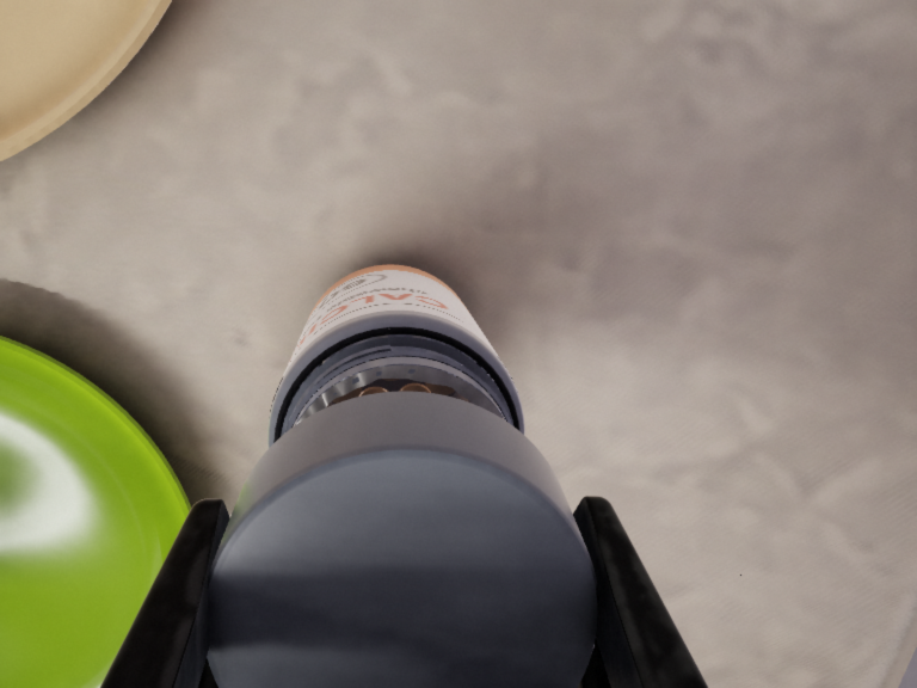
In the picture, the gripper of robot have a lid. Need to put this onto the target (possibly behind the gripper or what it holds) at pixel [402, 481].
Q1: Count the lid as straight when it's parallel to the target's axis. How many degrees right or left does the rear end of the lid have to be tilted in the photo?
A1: 1.9° right.
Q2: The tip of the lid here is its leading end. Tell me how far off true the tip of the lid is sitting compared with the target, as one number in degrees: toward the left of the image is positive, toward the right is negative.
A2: -1.9°
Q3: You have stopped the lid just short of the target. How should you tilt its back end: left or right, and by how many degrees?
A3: Right, 1.9°
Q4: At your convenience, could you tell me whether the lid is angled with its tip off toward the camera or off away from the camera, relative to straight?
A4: Toward
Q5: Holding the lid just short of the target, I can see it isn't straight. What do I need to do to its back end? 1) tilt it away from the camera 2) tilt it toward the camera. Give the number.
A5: 2
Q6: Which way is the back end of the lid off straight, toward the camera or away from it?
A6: Away from the camera, by 4.4°.
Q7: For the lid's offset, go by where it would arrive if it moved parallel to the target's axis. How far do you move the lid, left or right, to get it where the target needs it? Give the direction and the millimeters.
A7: 1 mm right
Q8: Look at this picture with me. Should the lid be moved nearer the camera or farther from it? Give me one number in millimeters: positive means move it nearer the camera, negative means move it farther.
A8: +2 mm
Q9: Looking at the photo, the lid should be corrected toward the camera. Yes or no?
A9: Yes
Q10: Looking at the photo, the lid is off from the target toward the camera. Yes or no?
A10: No
